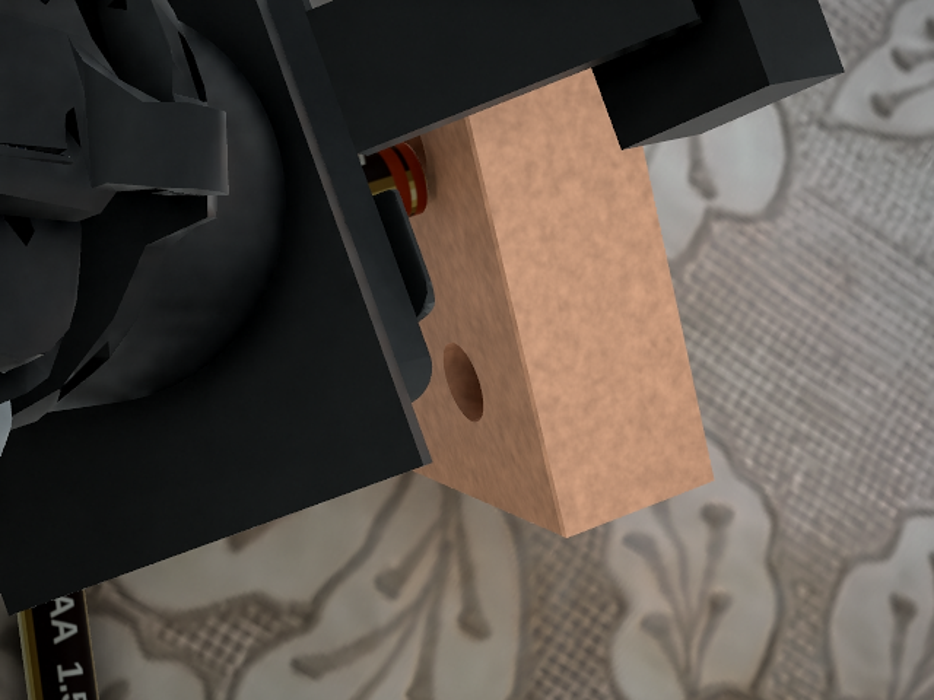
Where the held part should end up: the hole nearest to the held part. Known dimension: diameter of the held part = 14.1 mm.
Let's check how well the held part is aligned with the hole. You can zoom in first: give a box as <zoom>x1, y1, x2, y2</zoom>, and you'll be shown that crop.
<zoom>320, 70, 530, 280</zoom>
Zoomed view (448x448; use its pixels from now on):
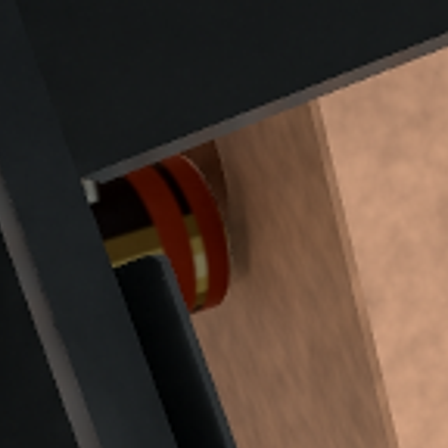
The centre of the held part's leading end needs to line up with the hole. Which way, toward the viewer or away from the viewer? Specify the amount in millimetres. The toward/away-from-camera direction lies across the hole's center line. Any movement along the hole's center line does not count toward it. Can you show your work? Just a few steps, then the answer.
Leading end at [200, 226], hole at [185, 164]
Gap along the axis ≈ 1.8 mm
Pushed straight in, it lands at [218, 221]
Its miss has a component of 14.3 px toward the viewer
Scale that way ≈ 4.29 px/mm
Offset = 14.3 / 4.29 = 3.3 mm
=> 3.3 mm away
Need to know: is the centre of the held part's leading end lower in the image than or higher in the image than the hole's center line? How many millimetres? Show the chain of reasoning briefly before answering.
Leading end at [200, 226], hole at [185, 164]
Gap along the axis ≈ 1.8 mm
Pushed straight in, it lands at [218, 221]
Its miss has a component of 63.5 px toward the bottom of the picture
Scale that way ≈ 11.47 px/mm
Offset = 63.5 / 11.47 = 5.5 mm
=> 5.5 mm lower
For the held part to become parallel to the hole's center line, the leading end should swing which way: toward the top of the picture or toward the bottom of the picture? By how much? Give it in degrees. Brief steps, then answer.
Leading end at [200, 226]
10 mm back along its center line: [97, 259]
If it were straight, that would be at [97, 259]
The difference has a component of 0.0 px toward the bottom of the picture
At about 11.62 px/mm, that's 0.0 / 11.62 = 0.0 mm
Its rear end leans asin(0.0 / 10) = 0° that way
=> 0 deg
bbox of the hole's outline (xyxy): [143, 76, 228, 252]
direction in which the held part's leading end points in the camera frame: [0.88, -0.31, 0.36]
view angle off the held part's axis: 69 deg
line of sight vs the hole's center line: 68 deg
